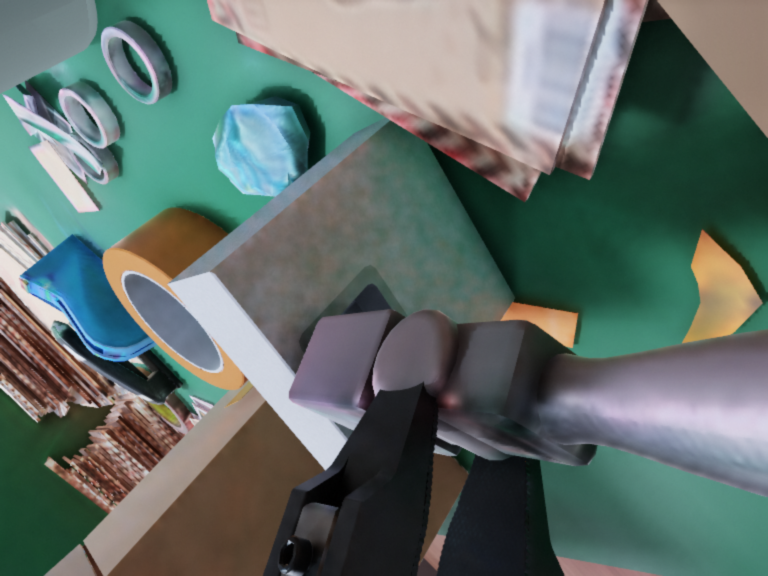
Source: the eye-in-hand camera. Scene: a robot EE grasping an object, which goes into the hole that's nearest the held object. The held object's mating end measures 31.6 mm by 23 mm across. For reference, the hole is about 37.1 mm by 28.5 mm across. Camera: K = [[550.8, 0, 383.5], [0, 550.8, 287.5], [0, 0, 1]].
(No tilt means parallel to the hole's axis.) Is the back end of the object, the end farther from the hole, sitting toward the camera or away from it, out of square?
Toward the camera
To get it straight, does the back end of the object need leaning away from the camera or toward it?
Away from the camera
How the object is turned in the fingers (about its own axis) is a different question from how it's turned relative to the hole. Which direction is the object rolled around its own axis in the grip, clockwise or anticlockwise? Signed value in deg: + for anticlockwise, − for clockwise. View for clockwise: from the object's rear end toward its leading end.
0
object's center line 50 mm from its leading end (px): (490, 388)
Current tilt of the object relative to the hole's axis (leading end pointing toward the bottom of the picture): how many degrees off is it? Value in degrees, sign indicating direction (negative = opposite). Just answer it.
0
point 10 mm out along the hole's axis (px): (401, 358)
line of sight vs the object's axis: 33°
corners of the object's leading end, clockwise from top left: (317, 315), (404, 364), (378, 441), (283, 398)
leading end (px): (348, 380)
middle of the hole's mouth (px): (378, 358)
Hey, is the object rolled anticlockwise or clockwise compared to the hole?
anticlockwise
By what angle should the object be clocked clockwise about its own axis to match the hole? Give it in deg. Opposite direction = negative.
22
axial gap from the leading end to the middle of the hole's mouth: 8.0 mm
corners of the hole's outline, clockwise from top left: (372, 280), (433, 369), (384, 438), (313, 345)
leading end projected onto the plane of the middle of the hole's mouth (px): (330, 379)
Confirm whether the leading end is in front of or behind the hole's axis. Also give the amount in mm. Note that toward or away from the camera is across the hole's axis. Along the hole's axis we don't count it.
in front, 17.0 mm
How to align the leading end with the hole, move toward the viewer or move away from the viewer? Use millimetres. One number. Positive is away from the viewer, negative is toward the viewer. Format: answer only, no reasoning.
17.0
